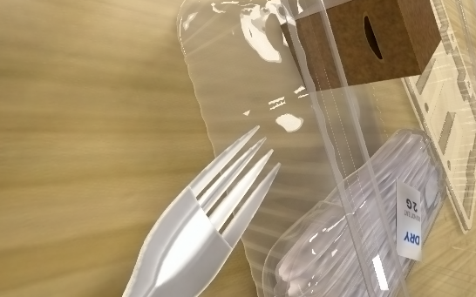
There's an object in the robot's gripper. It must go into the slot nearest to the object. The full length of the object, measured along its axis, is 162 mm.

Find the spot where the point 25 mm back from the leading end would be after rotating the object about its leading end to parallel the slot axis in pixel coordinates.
x=228, y=186
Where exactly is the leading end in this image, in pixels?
x=269, y=143
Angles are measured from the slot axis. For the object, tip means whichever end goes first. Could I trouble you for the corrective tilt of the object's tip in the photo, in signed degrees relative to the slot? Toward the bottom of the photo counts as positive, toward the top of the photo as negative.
+6.3°
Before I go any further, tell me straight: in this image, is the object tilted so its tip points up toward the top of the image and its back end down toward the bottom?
Yes
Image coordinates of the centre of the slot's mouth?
x=371, y=38
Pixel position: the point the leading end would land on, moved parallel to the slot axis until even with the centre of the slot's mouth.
x=372, y=37
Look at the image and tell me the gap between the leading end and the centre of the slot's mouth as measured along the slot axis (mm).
112.6
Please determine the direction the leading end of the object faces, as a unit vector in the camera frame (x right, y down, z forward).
[0.59, -0.53, 0.61]
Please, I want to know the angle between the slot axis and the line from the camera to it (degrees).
26.0
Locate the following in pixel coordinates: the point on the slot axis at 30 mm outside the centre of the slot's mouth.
x=352, y=58
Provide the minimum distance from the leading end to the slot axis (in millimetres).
0.7
